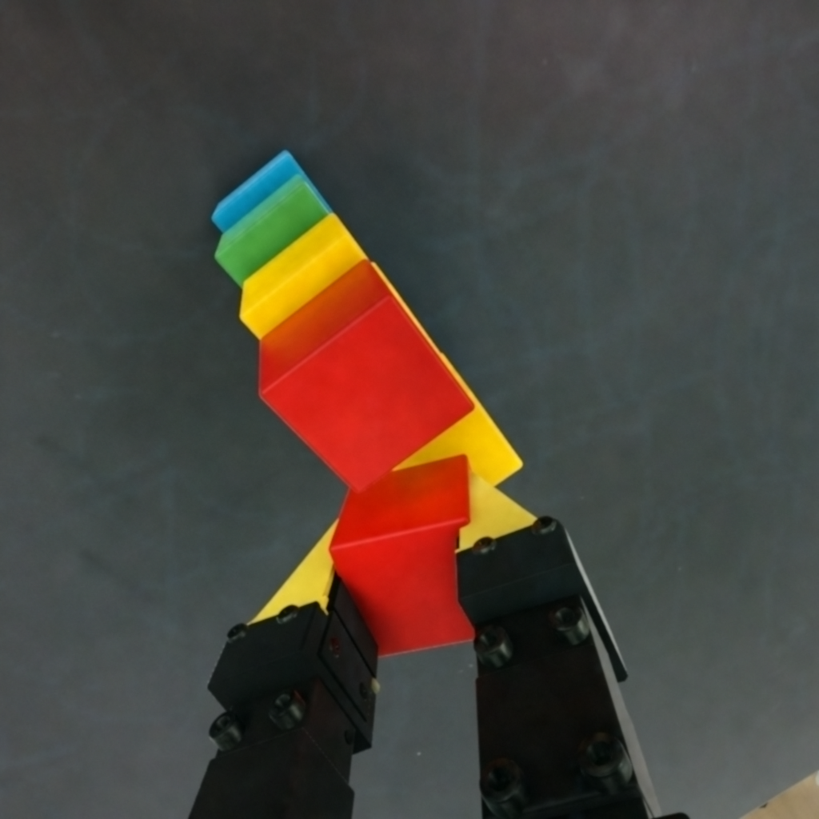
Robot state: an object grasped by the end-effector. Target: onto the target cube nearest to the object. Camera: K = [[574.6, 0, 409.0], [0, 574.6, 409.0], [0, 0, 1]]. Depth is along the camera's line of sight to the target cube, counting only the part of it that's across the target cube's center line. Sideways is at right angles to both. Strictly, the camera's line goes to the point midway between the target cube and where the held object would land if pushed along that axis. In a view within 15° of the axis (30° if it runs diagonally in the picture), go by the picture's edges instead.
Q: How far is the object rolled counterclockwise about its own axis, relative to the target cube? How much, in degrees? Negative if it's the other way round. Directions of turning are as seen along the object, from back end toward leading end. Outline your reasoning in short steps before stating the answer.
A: Across its leading end, its midline runs from (369, 528) to (482, 503)
Matched to the target cube, that would run from (377, 542) to (475, 488)
So it's rolled about 17° clockwise
Answer: -17
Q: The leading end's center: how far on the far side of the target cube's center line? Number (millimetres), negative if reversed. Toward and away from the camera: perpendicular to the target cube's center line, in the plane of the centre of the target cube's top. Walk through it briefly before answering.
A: Leading end at (425, 516), target cube at (453, 463)
Gap along the axis ≈ 10.9 mm
Pushed straight on, it lands at (415, 492)
Its miss has a component of 9.3 px away from the camera
Scale that way ≈ 2.99 px/mm
Offset = 9.3 / 2.99 = 3.1 mm
Answer: 3.1
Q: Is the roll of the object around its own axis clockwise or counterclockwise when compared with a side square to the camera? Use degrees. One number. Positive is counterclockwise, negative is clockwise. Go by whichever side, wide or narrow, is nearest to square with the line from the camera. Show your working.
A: Across its leading end, its midline runs from (369, 528) to (482, 503)
Square to the camera, that would run from (366, 509) to (483, 522)
So it's rolled about 22° counterclockwise
Answer: 22
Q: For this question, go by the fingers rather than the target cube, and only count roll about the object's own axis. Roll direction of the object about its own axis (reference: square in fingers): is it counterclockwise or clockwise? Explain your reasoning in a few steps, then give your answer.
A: Across its leading end, its midline runs from (369, 528) to (482, 503)
Square in the fingers, that would run from (373, 535) to (479, 496)
So it's rolled about 8° clockwise
Answer: clockwise
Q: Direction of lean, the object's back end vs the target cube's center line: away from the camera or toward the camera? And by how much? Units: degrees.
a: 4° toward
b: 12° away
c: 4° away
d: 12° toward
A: d
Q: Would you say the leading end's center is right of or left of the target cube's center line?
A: left
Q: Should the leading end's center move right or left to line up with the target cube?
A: right
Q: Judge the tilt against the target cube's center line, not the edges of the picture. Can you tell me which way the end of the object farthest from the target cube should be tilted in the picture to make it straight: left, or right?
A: Right
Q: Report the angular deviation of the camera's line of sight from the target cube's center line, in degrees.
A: 36°
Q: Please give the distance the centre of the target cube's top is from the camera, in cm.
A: 15.6 cm
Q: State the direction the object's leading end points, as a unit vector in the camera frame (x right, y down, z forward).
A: [0.08, -0.36, 0.93]
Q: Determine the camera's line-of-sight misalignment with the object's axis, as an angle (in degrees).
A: 32°
